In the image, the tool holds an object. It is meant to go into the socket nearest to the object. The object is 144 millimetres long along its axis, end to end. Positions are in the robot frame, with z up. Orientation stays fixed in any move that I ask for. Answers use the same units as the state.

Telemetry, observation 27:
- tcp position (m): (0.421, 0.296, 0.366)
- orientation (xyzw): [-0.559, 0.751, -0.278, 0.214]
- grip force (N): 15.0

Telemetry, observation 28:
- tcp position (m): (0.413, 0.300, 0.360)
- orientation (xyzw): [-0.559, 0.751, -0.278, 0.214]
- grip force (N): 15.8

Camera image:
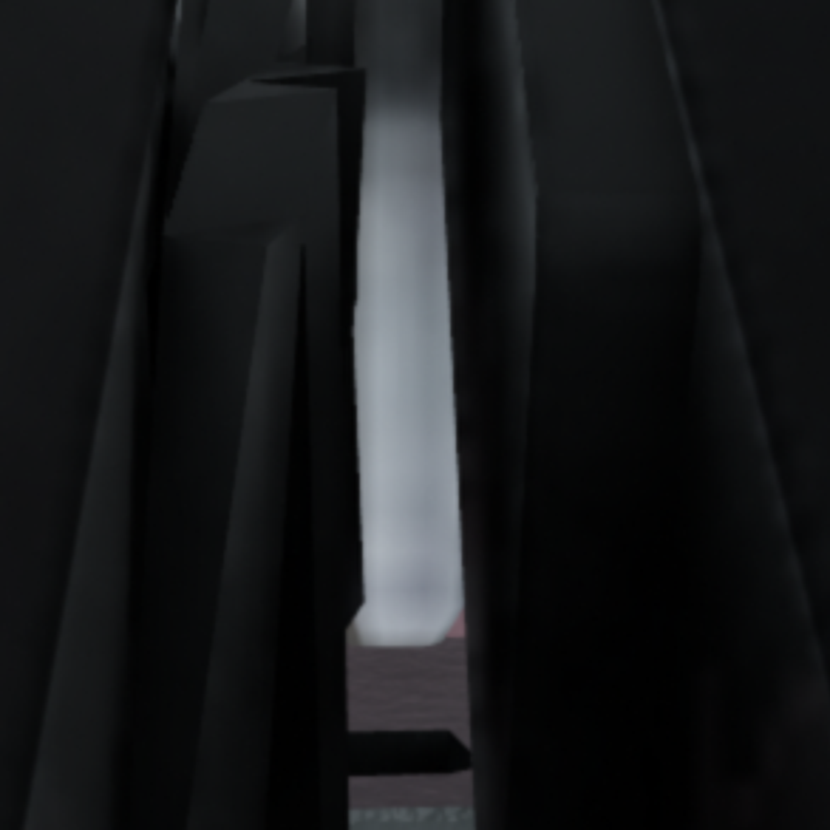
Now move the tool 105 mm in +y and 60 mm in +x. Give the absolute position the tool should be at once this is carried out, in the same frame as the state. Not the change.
(0.473, 0.405, 0.360)
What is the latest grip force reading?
15.8 N
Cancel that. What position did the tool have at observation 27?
(0.421, 0.296, 0.366)
